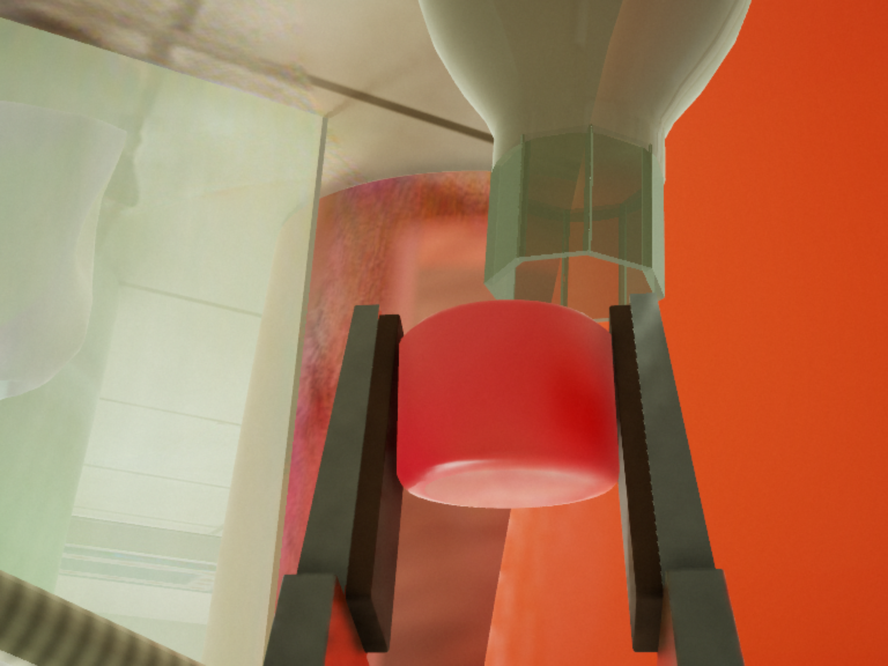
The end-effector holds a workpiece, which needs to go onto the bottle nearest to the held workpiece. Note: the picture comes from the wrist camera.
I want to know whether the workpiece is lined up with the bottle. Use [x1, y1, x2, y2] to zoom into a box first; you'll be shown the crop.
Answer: [210, 40, 760, 590]
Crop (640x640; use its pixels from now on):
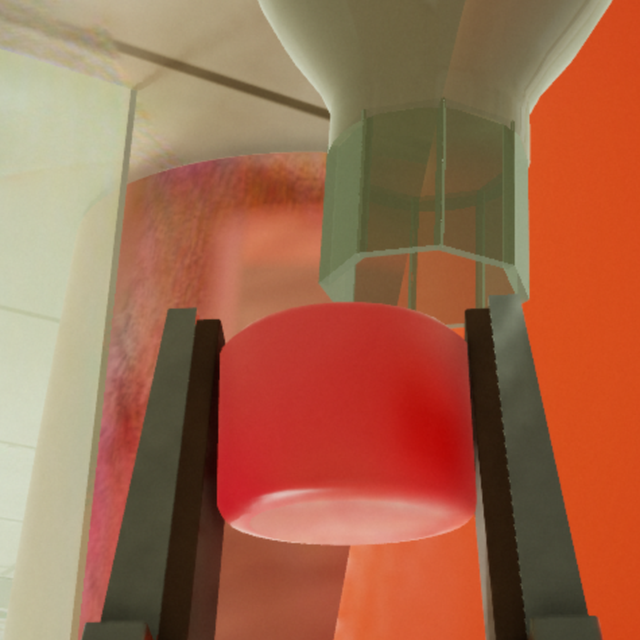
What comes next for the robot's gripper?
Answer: Tilt the workpiece's back end 4° to the left, pivoting on its leading end. Move the workpiece 9.7 mm to the right and 4.7 mm nearer to the camera. Then push it straight on.
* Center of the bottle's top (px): (424, 291)
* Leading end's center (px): (344, 345)
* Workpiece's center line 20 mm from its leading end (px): (346, 500)
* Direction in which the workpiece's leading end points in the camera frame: [0.01, -0.93, 0.37]
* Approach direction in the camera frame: [0.07, -0.93, 0.37]
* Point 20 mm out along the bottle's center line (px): (419, 446)
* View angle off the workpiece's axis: 69°
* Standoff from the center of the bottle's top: 5.7 mm
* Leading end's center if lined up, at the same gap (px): (422, 334)
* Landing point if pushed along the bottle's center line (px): (346, 304)
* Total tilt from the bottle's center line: 4°
